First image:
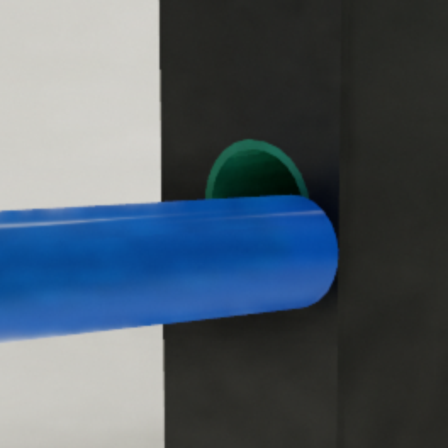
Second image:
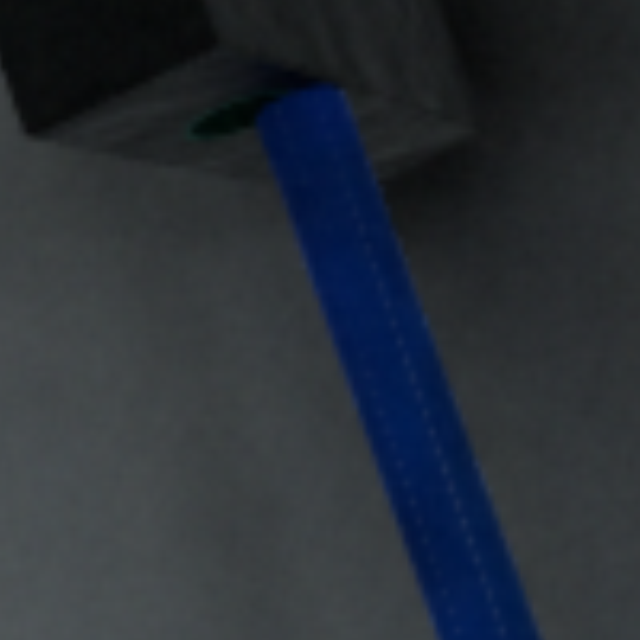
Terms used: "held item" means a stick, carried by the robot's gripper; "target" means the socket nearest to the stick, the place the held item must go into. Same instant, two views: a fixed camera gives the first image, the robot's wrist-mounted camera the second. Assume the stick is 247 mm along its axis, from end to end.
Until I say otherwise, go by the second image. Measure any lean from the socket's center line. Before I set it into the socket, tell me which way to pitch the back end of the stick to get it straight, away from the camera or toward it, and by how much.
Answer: Away from the camera by 5°

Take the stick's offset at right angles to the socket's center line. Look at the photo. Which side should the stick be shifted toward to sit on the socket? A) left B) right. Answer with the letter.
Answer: A

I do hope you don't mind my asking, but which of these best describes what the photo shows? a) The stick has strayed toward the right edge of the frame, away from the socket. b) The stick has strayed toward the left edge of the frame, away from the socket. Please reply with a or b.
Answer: a

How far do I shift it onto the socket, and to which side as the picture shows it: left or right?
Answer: 4.9 mm to the left
